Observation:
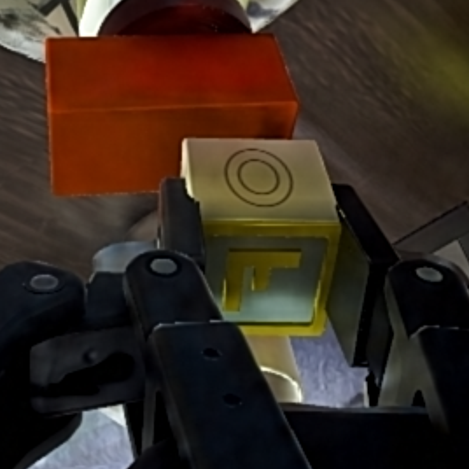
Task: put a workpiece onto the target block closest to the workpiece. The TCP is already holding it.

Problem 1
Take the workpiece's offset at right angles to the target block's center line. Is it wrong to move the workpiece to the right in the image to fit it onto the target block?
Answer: Yes

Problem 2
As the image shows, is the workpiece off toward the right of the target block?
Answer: Yes

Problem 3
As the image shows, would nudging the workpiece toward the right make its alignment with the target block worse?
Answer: Yes

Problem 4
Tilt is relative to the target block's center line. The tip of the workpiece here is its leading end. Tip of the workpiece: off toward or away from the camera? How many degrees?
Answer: Away, 12°

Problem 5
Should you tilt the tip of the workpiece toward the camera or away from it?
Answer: toward

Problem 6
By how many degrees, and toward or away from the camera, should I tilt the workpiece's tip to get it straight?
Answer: 12 degrees, toward the camera.

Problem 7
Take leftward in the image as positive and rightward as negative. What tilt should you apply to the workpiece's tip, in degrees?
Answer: 4°

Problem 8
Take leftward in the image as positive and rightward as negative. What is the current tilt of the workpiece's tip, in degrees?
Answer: -4°

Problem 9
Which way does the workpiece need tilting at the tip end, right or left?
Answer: Left
